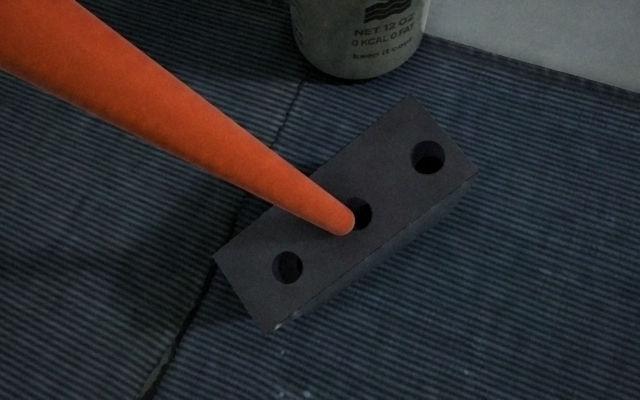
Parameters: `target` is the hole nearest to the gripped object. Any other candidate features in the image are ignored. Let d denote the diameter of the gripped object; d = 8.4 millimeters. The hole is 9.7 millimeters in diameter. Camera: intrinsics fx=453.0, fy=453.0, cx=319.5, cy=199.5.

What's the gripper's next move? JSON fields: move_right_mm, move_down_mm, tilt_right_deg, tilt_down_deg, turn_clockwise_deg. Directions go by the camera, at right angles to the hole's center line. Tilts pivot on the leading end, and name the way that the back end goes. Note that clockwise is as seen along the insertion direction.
{"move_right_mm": 3.4, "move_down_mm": -2.2, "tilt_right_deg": 3, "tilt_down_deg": 7, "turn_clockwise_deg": 0}

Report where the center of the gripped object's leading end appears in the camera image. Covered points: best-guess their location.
[341, 221]

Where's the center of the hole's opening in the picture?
[355, 214]

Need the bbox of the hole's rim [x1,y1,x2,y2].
[338, 197, 371, 230]

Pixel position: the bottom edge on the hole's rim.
[355, 230]

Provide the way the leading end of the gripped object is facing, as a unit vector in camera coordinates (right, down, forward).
[0.31, 0.21, 0.93]

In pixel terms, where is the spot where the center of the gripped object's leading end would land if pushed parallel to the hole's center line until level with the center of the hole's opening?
[343, 221]

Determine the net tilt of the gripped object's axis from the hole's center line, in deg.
8°
